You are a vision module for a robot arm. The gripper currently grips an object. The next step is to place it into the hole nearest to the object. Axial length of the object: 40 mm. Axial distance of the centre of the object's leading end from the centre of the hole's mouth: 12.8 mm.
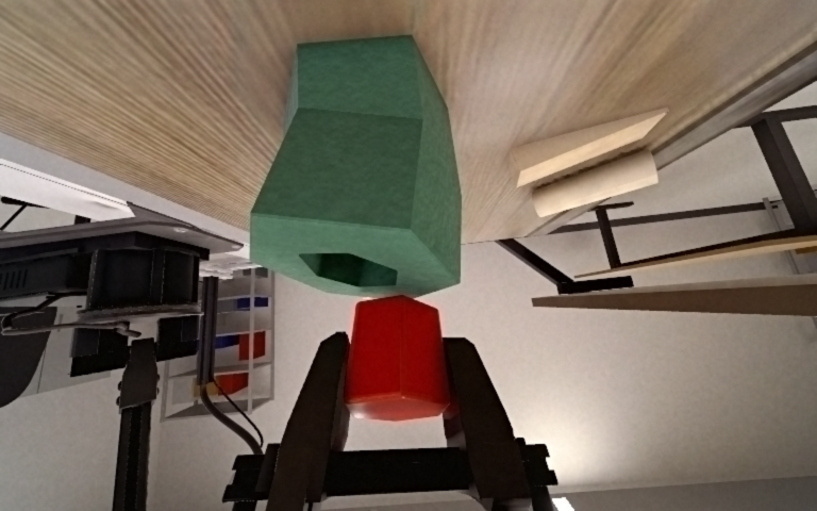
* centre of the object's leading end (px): (398, 316)
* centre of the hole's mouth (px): (353, 272)
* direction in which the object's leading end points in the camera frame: [-0.03, -0.73, 0.69]
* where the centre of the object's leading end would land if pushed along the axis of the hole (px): (401, 291)
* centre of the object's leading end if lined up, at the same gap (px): (347, 301)
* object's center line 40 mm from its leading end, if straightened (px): (386, 411)

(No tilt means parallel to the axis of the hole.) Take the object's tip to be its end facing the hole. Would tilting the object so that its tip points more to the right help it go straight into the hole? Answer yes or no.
yes

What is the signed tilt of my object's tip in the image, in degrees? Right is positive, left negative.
-4°

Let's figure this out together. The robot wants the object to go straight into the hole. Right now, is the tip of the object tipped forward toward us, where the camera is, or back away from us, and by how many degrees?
Back away from us, 19 degrees.

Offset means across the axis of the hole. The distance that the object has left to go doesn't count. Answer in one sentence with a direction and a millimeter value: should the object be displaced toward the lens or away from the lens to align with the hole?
It should be displaced 17.8 mm toward the lens.

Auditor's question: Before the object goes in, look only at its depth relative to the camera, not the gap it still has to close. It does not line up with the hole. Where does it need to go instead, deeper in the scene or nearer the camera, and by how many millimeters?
Nearer the camera, 17.8 mm

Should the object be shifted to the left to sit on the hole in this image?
Yes
